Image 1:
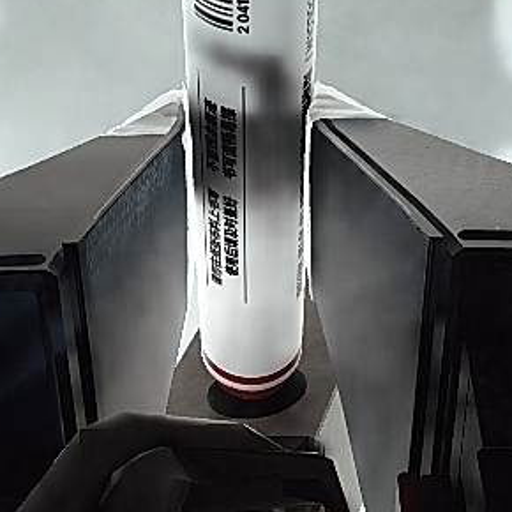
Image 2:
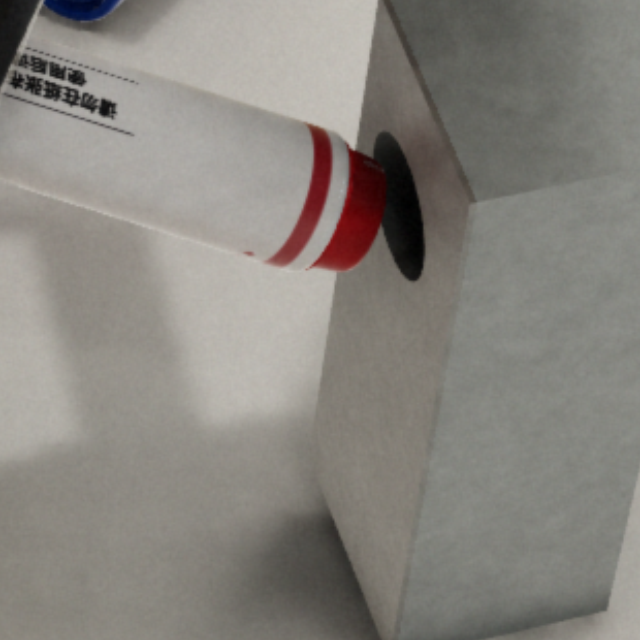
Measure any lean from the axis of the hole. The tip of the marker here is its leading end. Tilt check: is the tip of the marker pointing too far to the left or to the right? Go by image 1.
left

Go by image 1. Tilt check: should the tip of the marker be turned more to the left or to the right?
right

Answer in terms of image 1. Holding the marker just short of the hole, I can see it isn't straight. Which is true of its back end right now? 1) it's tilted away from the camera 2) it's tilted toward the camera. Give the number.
2

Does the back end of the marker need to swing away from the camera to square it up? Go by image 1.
Yes
